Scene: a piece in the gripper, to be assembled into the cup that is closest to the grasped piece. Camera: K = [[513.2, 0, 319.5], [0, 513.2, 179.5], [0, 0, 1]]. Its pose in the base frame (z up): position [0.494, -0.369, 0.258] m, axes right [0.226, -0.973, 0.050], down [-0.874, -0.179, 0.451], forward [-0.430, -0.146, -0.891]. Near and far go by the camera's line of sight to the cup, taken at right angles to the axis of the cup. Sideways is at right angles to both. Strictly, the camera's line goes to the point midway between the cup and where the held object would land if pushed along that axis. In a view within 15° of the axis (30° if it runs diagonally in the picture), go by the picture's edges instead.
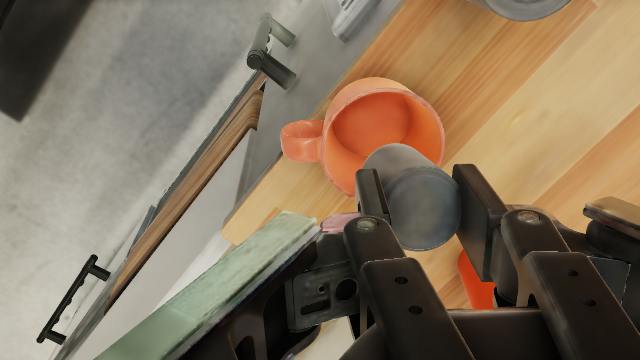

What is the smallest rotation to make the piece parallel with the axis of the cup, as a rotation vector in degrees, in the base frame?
[5, -14, 0]

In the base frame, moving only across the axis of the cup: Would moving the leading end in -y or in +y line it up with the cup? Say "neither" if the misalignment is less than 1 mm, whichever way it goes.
neither

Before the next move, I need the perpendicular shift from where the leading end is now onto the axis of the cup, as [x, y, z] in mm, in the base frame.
[-0.3, 0.2, 0.0]

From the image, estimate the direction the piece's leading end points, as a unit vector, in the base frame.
[-0.25, -0.09, -0.97]

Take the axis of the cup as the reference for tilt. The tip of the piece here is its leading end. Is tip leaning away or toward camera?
away

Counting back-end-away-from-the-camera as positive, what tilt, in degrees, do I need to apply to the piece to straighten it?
15 degrees

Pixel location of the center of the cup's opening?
(382, 149)

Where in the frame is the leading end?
(394, 177)

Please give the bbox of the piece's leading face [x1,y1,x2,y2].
[360, 143, 428, 210]

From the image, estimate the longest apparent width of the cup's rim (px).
119 px

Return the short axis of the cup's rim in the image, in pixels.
106 px

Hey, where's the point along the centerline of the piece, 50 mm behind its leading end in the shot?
(419, 208)

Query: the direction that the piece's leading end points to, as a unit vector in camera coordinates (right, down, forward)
[-0.01, -0.20, 0.98]

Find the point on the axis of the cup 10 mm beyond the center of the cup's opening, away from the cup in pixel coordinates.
(386, 158)

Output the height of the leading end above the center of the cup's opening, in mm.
29.4 mm

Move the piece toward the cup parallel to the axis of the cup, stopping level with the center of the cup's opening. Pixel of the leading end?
(383, 148)

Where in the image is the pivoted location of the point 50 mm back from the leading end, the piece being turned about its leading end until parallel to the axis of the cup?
(422, 245)

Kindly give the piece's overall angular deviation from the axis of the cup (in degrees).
15°
